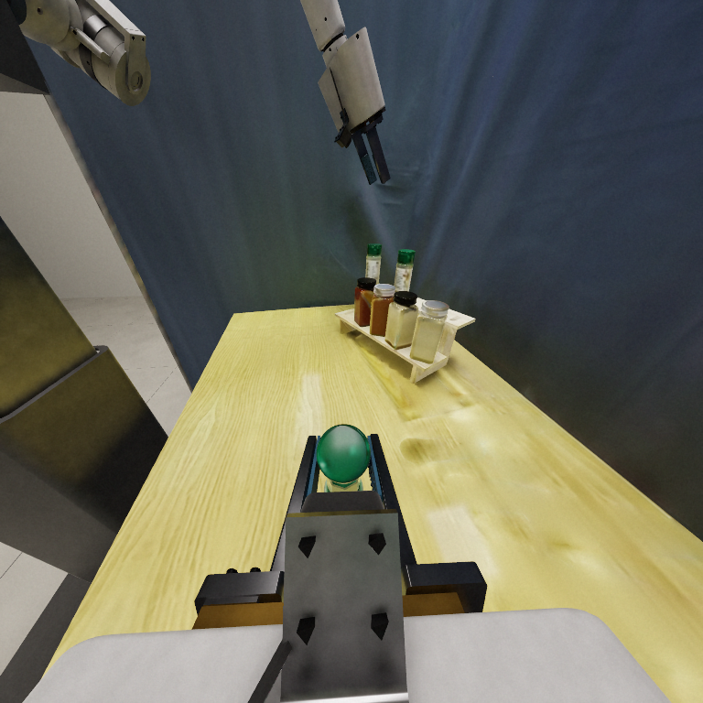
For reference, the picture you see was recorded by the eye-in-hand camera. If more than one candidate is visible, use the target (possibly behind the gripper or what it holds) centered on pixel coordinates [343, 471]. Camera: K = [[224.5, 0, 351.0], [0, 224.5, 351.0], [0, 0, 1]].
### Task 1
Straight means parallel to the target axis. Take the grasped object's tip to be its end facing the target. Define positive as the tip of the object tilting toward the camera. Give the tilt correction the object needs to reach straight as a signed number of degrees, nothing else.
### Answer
25

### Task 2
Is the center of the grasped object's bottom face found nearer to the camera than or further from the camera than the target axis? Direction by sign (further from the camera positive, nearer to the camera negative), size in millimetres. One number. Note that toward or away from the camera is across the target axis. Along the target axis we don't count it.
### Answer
-8

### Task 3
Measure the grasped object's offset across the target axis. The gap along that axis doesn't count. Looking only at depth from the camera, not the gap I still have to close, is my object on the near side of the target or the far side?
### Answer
It's on the near side.

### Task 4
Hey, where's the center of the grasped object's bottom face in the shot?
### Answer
[343, 456]

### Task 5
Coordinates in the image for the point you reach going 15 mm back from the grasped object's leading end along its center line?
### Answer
[343, 453]

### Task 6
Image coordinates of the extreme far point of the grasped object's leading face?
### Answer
[343, 431]

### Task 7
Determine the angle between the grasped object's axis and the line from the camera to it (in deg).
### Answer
8

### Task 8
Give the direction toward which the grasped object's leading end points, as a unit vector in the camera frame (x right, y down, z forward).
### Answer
[-0.03, 0.54, 0.84]

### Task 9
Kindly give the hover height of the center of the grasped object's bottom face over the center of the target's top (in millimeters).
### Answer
35

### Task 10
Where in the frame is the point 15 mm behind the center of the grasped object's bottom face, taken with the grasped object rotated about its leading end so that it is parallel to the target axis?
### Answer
[343, 443]

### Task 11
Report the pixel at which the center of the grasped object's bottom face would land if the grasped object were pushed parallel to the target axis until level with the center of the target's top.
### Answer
[343, 481]
